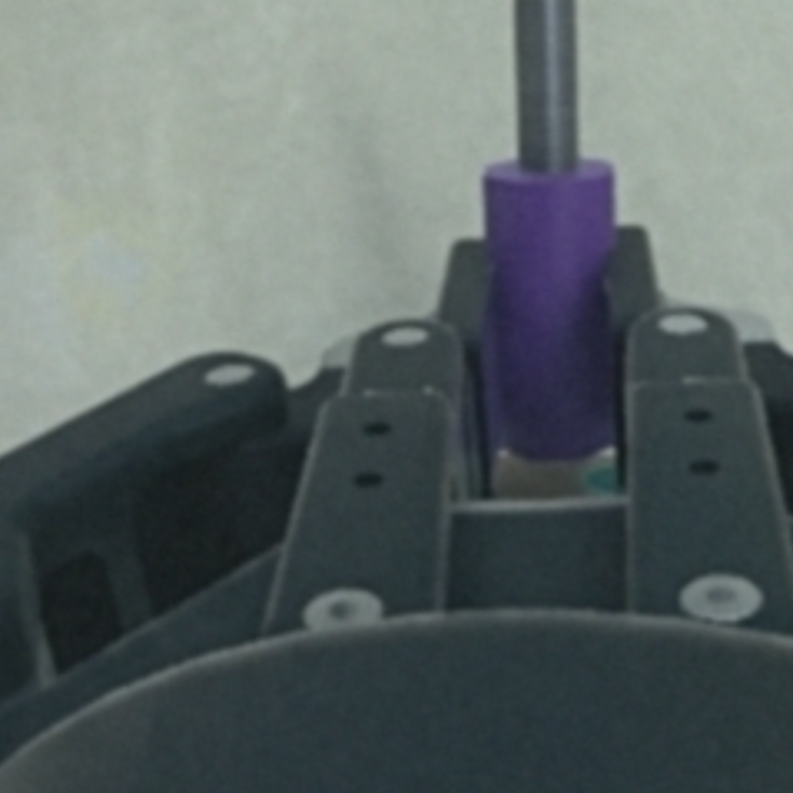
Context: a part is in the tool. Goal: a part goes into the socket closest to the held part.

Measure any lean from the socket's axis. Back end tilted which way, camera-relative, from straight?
Toward the camera.
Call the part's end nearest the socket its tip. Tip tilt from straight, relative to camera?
9° away from the camera.
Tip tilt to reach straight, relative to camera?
9° toward the camera.
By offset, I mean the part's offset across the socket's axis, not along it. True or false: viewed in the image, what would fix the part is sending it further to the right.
True
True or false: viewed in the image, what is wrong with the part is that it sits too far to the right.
False
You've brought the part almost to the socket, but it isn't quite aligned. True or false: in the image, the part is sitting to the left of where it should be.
True
